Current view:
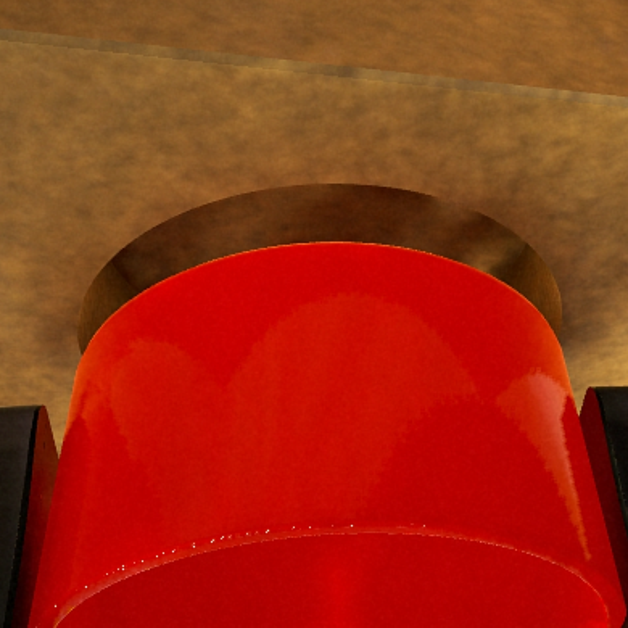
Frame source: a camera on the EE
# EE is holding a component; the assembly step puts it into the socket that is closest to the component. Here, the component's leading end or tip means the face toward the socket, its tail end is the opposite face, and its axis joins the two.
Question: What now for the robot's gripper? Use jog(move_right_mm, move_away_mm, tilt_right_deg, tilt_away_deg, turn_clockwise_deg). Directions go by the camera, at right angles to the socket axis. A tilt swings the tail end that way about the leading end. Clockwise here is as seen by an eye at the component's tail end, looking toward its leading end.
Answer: jog(0.3, 0.1, 0, 0, 0)
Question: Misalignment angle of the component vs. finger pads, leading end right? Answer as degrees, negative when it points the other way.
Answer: 1
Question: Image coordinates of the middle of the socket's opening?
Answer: (324, 342)
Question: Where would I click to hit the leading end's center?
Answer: (323, 384)
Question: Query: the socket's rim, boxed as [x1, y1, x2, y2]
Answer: [77, 184, 561, 459]
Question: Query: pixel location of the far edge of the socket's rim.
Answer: (327, 459)
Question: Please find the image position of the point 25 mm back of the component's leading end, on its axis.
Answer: (329, 582)
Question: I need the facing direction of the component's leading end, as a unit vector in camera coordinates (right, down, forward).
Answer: [-0.08, -0.70, 0.71]
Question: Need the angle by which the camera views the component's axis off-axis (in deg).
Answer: 58°
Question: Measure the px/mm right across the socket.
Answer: 7.7
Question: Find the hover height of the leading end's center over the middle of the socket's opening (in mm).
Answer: 6.3 mm
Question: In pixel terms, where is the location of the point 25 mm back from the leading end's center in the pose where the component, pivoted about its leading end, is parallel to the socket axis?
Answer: (329, 582)
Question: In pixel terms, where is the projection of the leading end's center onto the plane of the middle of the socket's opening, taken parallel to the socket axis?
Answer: (322, 341)
